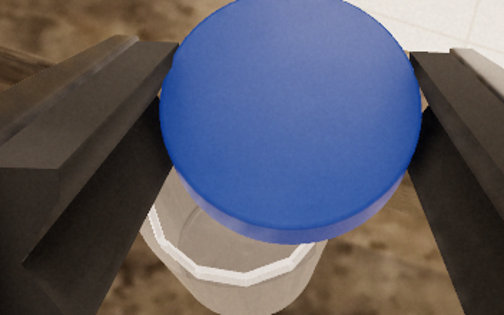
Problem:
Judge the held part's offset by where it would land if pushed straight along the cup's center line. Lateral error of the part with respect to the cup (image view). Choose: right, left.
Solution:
Right
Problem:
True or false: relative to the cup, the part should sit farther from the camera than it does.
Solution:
False
